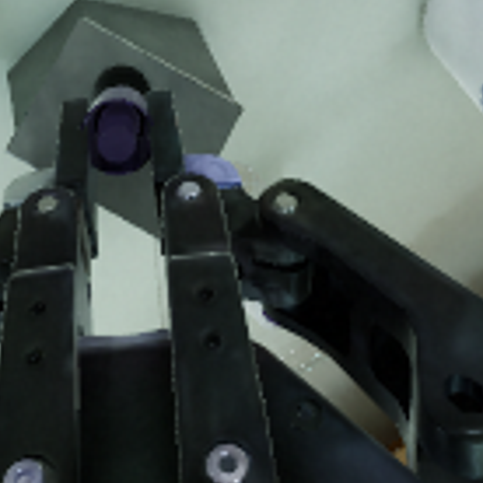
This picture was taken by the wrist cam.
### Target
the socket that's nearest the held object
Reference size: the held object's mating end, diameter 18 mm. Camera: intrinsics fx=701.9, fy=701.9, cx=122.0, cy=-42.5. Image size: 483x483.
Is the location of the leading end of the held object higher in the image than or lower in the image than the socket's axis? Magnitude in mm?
Lower, 2 mm

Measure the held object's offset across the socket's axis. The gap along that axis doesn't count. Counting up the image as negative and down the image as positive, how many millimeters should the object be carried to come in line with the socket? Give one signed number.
-2 mm

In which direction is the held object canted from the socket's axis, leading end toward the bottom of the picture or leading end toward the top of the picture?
Up

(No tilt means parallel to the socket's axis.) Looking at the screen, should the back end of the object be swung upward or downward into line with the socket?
upward
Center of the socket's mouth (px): (121, 94)
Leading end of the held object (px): (121, 113)
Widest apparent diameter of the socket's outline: 59 px
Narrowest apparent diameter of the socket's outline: 57 px
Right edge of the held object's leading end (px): (149, 113)
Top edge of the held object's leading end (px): (121, 85)
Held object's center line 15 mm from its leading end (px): (118, 128)
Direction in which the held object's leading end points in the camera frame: [0.04, -0.03, 1.00]
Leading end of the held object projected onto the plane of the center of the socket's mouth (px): (124, 100)
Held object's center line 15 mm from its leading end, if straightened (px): (119, 120)
